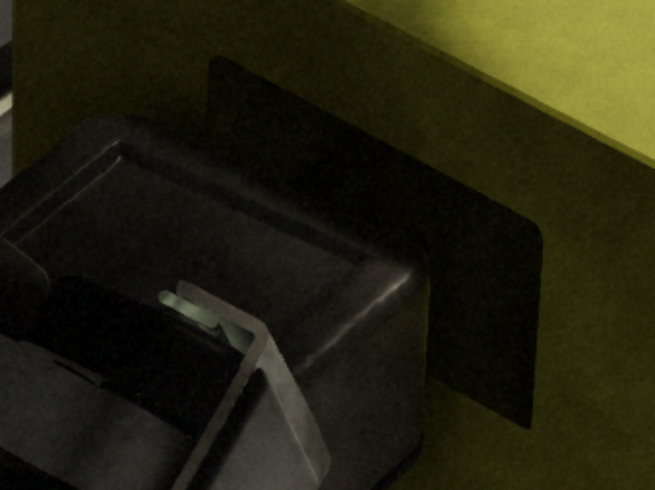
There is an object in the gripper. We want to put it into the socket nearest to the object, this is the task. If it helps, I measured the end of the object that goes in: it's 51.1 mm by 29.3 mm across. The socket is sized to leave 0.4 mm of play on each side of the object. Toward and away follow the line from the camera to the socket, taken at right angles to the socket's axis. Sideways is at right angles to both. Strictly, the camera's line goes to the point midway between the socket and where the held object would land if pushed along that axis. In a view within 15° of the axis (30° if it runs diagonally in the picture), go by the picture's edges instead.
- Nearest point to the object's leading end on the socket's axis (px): (344, 252)
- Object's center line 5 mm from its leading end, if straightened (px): (247, 280)
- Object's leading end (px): (275, 261)
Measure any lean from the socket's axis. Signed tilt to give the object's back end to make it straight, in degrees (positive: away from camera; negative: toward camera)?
+2°
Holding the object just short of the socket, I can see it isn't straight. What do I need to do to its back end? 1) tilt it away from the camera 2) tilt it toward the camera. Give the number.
1
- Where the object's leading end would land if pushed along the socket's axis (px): (296, 246)
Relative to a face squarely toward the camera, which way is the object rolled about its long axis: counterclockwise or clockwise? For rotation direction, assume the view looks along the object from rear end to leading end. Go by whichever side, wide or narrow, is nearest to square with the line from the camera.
Counterclockwise
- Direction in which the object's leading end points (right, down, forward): [0.59, -0.48, 0.65]
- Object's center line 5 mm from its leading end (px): (250, 282)
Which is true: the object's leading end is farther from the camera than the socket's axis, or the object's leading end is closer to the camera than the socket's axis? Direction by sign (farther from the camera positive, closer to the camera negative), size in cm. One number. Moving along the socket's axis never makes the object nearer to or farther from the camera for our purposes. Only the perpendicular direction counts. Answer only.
1.20
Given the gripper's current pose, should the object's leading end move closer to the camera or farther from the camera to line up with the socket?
Closer
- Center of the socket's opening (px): (365, 237)
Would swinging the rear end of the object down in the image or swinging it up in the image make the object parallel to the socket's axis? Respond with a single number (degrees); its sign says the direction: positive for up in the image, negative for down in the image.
5
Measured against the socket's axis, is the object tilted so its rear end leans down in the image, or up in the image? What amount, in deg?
5 deg down
